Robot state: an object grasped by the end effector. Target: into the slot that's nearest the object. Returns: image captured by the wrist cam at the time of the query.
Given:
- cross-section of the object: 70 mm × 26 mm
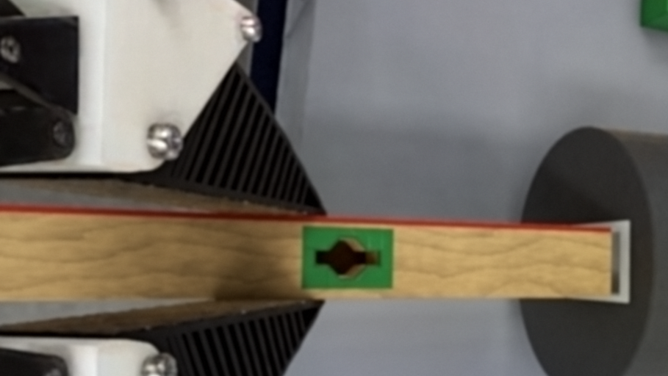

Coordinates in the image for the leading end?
[563, 261]
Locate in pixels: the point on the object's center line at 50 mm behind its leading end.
[452, 259]
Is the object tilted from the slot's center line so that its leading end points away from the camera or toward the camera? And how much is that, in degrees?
Away, 1.2°
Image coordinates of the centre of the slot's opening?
[574, 261]
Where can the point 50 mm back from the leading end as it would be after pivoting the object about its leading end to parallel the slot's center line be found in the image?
[451, 258]
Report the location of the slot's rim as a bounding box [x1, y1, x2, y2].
[536, 227, 620, 295]
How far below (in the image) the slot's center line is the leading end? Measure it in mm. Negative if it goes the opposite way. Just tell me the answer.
-0.1
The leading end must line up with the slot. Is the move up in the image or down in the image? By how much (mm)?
Down, 0.1 mm
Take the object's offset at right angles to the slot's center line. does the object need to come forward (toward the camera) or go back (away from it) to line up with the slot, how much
back, 8.8 mm
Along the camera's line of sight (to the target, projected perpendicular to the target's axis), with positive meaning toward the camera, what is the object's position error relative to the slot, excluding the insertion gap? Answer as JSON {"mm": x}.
{"mm": 8.8}
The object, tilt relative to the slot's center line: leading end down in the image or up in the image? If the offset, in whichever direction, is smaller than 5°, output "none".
none
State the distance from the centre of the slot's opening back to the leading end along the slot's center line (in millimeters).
10.0 mm
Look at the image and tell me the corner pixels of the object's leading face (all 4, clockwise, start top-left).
[525, 231], [612, 227], [611, 297], [524, 288]
